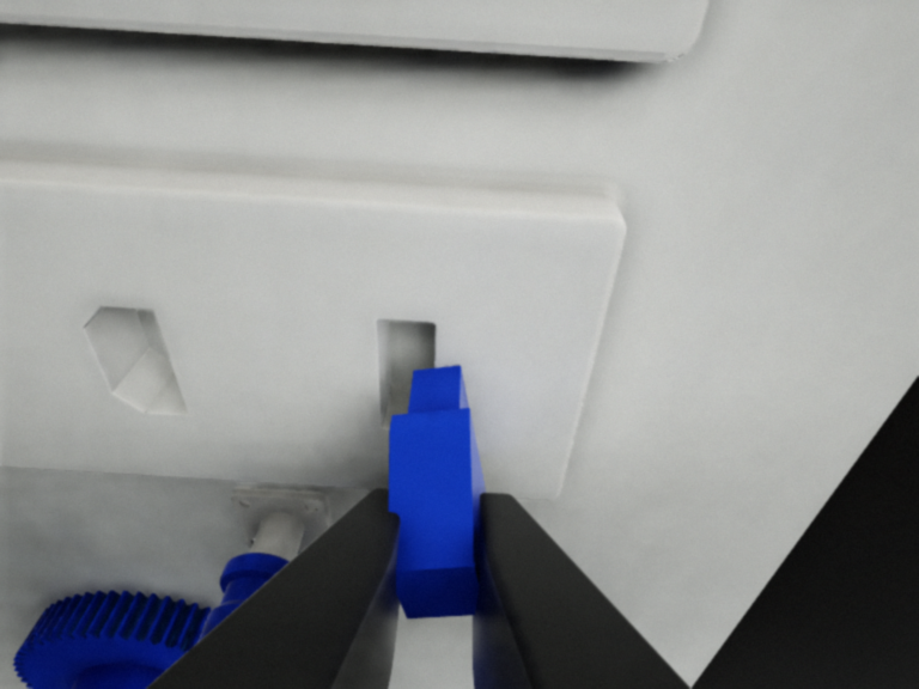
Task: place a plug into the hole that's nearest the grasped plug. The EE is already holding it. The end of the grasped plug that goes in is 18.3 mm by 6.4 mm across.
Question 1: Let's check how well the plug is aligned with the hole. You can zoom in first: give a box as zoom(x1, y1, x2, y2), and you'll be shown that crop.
zoom(230, 179, 740, 689)
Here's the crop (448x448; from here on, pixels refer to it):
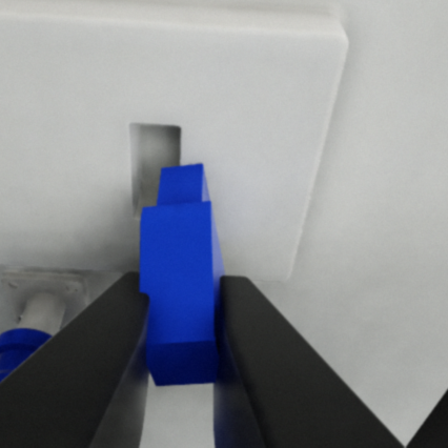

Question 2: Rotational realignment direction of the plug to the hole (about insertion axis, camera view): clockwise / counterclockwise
clockwise

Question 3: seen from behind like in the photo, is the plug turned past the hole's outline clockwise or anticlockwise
anticlockwise

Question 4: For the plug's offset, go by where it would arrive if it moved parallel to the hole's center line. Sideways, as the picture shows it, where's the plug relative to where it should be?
Too far right

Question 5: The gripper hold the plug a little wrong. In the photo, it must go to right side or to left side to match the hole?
Left side

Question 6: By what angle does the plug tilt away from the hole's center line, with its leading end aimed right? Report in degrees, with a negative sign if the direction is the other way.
-1

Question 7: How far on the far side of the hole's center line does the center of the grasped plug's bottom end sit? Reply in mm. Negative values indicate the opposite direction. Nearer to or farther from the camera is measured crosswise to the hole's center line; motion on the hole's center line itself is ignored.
5

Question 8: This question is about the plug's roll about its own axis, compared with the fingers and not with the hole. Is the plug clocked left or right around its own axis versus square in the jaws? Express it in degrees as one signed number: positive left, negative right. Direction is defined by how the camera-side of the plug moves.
12

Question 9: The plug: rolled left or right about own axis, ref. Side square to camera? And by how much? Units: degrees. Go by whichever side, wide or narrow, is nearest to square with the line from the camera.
Left, 12 degrees

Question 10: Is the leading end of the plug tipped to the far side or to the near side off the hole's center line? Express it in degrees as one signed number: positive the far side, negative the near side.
0
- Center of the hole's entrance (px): (155, 176)
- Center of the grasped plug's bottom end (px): (191, 208)
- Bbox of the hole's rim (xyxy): [128, 123, 181, 222]
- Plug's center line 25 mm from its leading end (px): (184, 355)
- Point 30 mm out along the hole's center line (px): (122, 362)
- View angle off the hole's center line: 41 degrees
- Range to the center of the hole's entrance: 7.5 cm
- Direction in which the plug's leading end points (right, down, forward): [0.02, -0.61, 0.80]
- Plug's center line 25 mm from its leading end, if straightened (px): (180, 354)
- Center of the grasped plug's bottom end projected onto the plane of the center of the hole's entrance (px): (192, 206)
